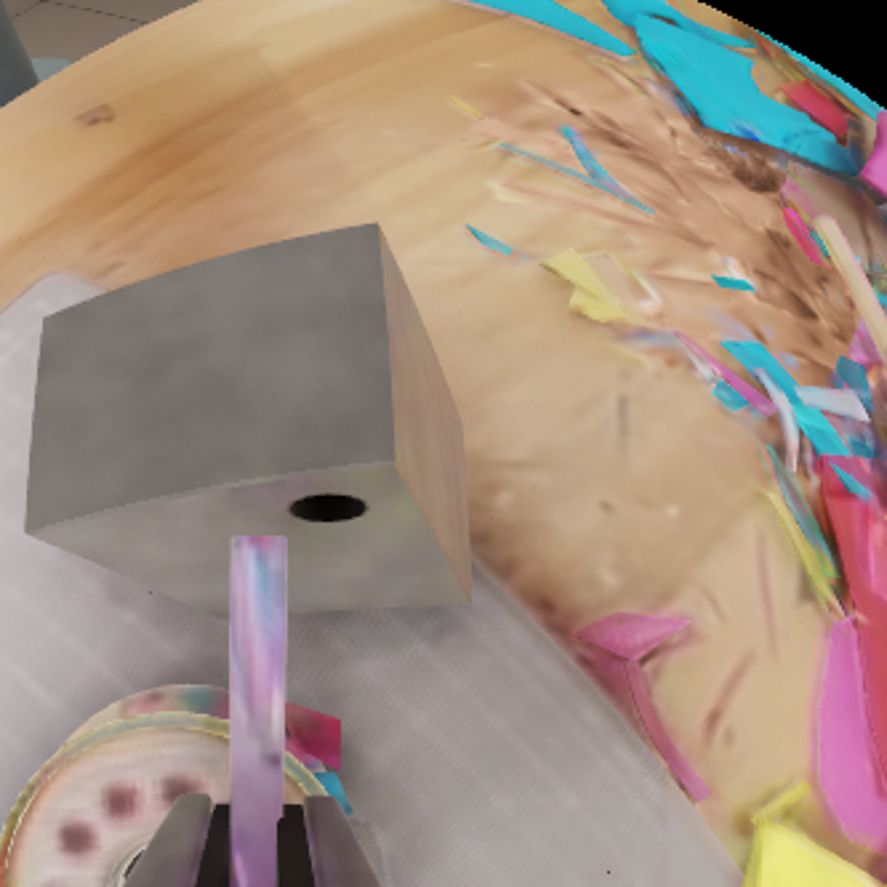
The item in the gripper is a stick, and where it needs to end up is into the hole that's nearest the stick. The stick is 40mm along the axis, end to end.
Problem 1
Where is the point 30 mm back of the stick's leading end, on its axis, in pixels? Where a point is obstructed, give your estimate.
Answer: [256, 808]

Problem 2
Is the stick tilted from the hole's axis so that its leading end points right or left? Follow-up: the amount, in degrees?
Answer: Right, 1 deg

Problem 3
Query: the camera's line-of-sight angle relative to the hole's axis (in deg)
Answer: 67 deg

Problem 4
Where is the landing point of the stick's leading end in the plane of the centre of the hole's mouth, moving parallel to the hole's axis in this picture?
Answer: [259, 499]

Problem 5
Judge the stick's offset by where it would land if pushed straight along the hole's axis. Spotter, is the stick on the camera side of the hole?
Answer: Yes

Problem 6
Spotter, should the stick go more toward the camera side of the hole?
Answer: No

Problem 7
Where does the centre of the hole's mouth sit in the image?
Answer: [328, 508]

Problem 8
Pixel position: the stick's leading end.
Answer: [259, 536]

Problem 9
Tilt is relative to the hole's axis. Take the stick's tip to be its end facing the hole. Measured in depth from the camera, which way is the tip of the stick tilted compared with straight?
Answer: Toward the camera

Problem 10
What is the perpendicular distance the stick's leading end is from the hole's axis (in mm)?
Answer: 8 mm
